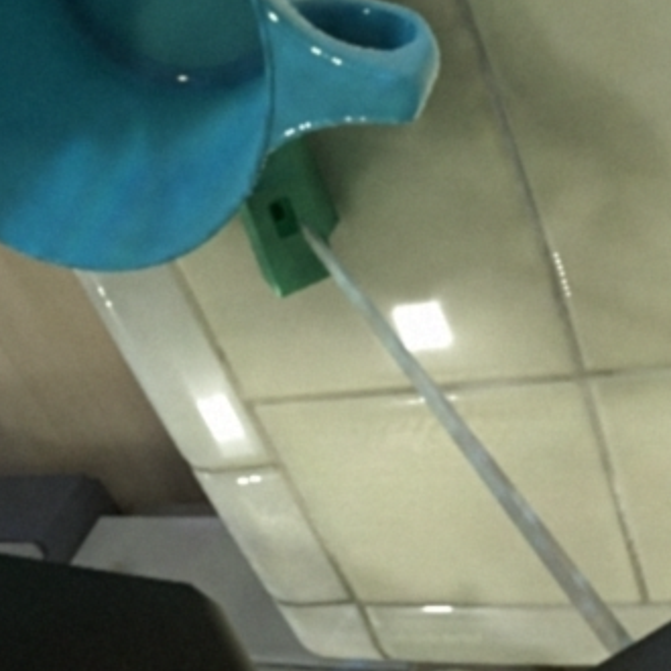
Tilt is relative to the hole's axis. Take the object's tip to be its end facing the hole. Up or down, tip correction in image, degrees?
Down 2°

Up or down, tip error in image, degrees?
Up 2°

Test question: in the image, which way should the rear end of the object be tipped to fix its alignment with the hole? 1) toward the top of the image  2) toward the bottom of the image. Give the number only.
1

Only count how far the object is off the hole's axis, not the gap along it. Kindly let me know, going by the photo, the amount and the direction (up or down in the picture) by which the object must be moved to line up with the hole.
Up, 1 mm

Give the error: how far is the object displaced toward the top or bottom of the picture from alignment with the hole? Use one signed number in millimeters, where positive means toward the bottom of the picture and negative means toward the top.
+1 mm

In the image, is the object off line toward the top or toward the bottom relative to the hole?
Toward the bottom

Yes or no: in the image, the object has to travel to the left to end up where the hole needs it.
Yes

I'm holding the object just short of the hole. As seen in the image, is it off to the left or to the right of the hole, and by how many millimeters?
To the right, 3 mm

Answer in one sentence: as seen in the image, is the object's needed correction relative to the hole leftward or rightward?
Its needed correction is leftward.

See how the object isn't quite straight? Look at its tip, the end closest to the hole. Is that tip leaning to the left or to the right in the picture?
Right

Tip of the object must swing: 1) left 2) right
1
